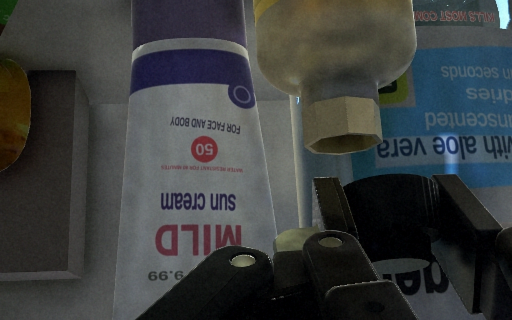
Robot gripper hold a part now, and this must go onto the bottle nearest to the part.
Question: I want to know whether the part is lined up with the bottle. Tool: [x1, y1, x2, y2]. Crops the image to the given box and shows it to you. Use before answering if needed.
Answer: [212, 20, 512, 320]
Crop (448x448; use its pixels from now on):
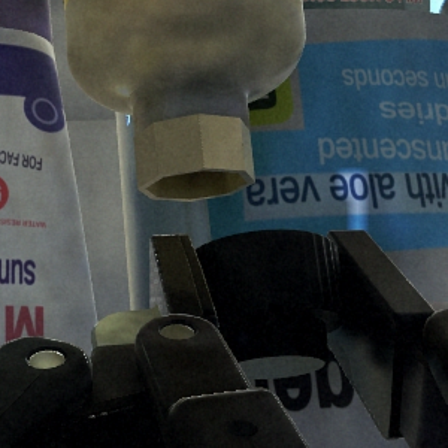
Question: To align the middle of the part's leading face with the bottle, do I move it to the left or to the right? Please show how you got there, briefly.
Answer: Leading end at (259, 256), bottle at (196, 185)
Gap along the axis ≈ 14.6 mm
Pushed straight on, it lands at (250, 179)
Its miss has a component of 54.4 px to the right
Scale that way ≈ 5.42 px/mm
Offset = 54.4 / 5.42 = 10.0 mm
So: Left
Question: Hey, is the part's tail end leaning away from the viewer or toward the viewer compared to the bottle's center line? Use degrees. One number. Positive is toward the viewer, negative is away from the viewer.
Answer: 8
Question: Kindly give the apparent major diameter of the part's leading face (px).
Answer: 154 px
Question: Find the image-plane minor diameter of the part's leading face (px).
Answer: 50 px
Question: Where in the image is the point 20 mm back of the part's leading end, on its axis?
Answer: (273, 364)
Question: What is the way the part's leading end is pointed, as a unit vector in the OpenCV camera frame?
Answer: [-0.04, -0.92, 0.40]
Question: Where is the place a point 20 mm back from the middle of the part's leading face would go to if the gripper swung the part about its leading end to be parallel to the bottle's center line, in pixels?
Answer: (271, 367)
